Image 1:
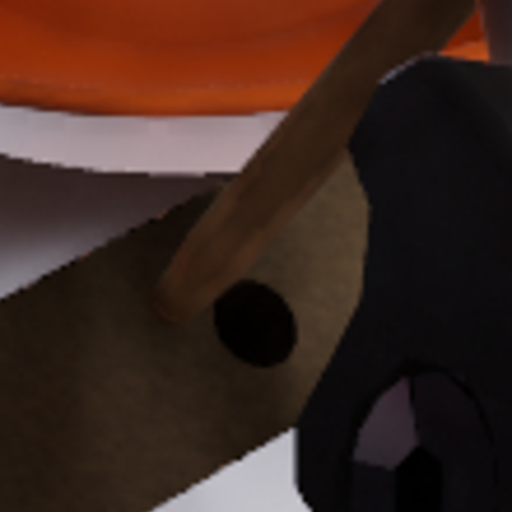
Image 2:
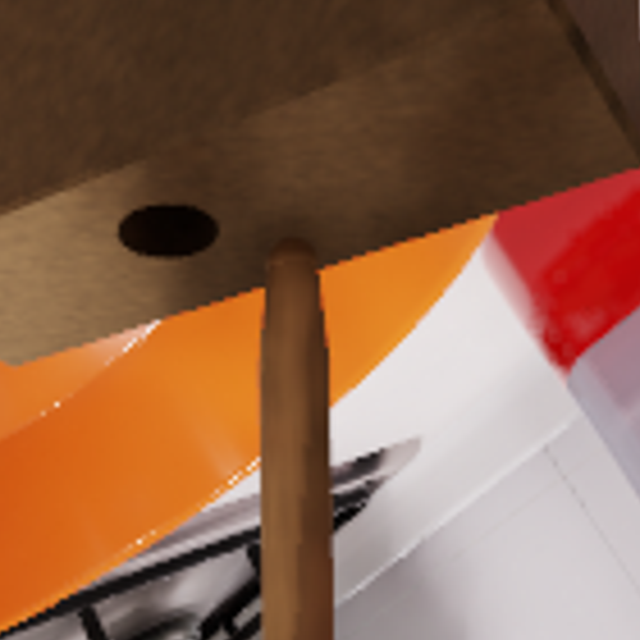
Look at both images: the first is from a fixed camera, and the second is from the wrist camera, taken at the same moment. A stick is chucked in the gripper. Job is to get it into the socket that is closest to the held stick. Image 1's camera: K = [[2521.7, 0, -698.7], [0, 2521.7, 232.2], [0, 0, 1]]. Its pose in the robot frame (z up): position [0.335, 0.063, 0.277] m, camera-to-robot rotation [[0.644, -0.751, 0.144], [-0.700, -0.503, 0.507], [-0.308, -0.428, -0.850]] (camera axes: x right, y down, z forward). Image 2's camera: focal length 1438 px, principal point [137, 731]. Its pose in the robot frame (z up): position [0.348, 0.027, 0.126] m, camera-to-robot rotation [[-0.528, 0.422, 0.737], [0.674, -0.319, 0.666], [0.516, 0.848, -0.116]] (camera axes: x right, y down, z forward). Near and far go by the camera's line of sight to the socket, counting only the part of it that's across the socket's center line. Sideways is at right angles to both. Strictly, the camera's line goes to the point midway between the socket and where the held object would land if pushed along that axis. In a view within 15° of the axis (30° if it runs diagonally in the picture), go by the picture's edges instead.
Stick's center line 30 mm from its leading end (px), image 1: [377, 64]
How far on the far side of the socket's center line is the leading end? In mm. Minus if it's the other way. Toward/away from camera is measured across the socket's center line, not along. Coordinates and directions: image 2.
-1
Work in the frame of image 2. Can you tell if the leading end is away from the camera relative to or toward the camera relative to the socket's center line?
Toward
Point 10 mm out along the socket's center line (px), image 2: [168, 365]
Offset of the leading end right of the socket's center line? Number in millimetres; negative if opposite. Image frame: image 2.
9
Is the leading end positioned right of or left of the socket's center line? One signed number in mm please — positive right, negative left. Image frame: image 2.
9
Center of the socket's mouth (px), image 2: [167, 232]
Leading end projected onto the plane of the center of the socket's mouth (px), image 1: [155, 320]
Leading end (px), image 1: [162, 316]
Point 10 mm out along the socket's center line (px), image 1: [332, 281]
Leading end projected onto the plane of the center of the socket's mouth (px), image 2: [291, 222]
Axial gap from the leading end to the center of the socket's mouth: 1 mm
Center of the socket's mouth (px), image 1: [255, 323]
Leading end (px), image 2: [291, 236]
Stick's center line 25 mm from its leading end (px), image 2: [297, 601]
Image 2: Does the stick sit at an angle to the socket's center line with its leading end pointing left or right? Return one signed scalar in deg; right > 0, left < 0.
0
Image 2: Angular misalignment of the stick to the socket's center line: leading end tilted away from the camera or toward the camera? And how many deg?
Toward, 16°
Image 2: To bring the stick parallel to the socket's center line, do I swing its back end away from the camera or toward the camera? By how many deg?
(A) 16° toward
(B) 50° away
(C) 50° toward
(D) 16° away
A
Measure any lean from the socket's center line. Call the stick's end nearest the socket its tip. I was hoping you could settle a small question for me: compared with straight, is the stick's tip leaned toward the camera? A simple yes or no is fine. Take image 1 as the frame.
Yes
